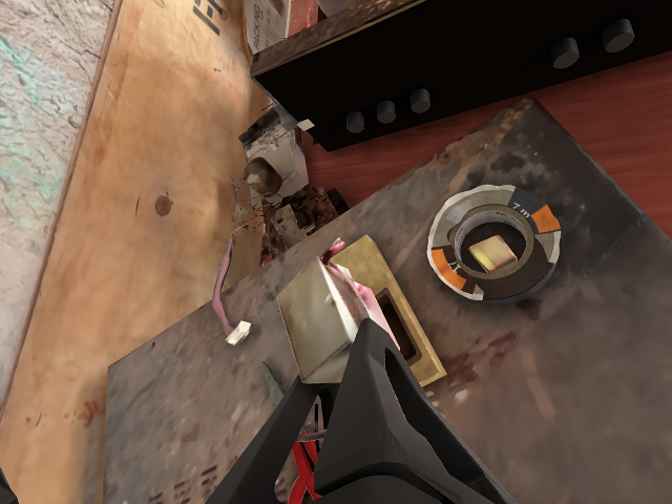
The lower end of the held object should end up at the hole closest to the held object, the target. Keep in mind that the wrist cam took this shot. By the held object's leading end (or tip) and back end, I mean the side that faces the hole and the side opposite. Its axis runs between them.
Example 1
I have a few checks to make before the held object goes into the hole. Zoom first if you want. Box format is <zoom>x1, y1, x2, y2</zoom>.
<zoom>270, 280, 430, 440</zoom>
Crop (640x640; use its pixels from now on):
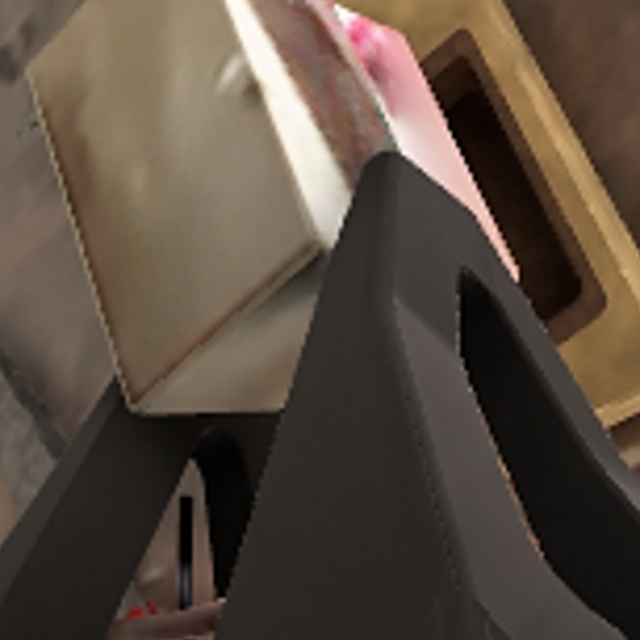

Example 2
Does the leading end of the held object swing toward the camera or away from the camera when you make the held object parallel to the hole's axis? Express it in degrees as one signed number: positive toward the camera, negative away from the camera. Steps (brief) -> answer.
If it were straight, the held object would be seen about 25° from end-on
It's seen about 31° from end-on
Its back end leans 31 - 25 = 6° away from the camera, so its leading end points toward the camera
So: -6

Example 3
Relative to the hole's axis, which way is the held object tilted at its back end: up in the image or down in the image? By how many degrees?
down, 5°

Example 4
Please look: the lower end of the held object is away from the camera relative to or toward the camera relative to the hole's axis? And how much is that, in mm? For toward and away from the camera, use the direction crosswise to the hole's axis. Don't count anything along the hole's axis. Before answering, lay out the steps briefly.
Leading end at (400, 199), hole at (457, 216)
Gap along the axis ≈ 18.7 mm
Pushed straight in, it lands at (454, 217)
Its miss has a component of 2.5 px away from the camera
Scale that way ≈ 6.85 px/mm
Offset = 2.5 / 6.85 = 0.4 mm
So: away, 0.4 mm

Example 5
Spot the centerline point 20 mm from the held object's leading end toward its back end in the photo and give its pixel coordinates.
(310, 186)

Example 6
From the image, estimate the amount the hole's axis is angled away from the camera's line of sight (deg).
22°

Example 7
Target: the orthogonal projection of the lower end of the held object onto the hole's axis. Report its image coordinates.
(403, 198)

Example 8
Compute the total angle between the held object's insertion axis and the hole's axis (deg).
8°
